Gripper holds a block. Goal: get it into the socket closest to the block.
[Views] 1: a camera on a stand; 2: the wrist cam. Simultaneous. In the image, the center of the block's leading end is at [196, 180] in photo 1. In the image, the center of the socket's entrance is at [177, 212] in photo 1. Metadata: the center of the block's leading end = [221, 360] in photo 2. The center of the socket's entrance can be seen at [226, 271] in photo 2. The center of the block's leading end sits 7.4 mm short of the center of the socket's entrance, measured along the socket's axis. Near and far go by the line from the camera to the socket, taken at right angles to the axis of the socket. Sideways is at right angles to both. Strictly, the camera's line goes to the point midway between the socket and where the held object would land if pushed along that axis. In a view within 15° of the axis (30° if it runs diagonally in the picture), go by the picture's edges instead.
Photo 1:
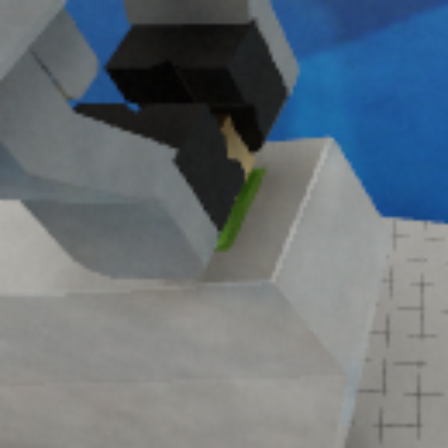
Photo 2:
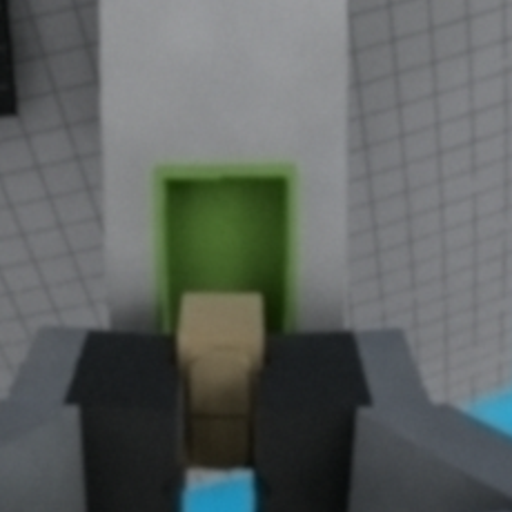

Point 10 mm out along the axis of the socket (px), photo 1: [141, 169]
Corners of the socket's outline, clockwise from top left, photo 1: [136, 182], [258, 172], [223, 245], [94, 253]
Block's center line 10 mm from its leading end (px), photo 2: [219, 407]
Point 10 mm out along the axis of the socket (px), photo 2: [226, 301]
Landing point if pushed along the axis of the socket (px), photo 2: [221, 335]
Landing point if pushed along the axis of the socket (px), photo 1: [221, 211]

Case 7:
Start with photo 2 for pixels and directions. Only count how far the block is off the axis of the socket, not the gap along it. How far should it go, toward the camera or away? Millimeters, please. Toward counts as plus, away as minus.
+8 mm

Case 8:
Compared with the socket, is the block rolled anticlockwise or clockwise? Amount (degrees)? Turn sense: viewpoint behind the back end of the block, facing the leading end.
Clockwise, 1°

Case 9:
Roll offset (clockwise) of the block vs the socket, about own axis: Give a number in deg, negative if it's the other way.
1

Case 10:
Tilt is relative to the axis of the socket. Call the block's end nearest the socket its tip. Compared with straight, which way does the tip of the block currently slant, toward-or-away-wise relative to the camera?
Toward the camera
